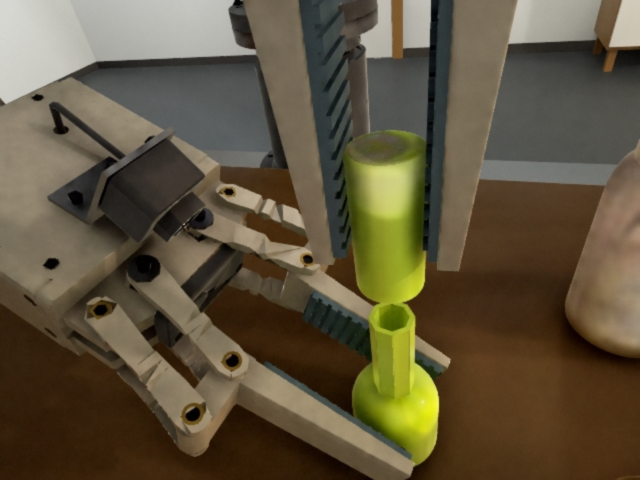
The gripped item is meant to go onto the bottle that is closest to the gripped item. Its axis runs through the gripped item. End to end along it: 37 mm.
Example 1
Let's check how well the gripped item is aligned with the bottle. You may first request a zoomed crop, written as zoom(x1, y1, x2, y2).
zoom(230, 110, 550, 430)
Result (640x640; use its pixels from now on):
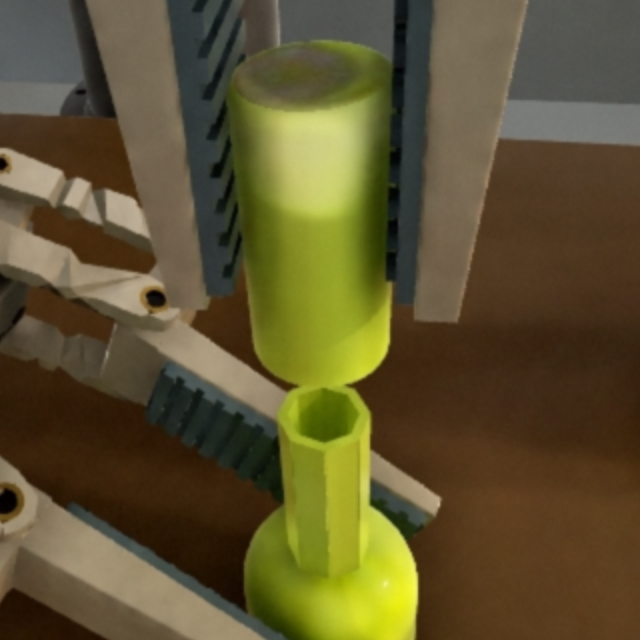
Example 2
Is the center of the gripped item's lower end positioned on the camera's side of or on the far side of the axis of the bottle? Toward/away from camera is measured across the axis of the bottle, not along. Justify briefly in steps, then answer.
Lower end at (320, 342), bottle at (323, 413)
Gap along the axis ≈ 17.2 mm
Pushed straight on, it lands at (322, 431)
Its miss has a component of 17.5 px towards the camera
Scale that way ≈ 5.59 px/mm
Offset = 17.5 / 5.59 = 3.1 mm
So: Camera's side
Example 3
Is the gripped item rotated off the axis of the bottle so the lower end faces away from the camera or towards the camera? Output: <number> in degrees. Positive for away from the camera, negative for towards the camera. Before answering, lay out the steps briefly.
If it were straight, the gripped item would be seen about 45° from end-on
It's seen about 46° from end-on
Its rear end leans 46 - 45 = 1° away from the camera, so its lower end points towards the camera
So: -1
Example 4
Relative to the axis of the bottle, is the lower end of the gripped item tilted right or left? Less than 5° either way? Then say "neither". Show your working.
Lower end at (320, 342)
30 mm back along its center line: (312, 132)
If it were straight, that would be at (314, 135)
The difference has a component of 2.1 px left
At about 9.79 px/mm, that's 2.1 / 9.79 = 0.2 mm
Its rear end leans asin(0.2 / 30) = 0° that way
So: neither
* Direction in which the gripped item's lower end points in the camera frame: [0.13, 0.78, 0.61]
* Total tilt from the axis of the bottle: 1°
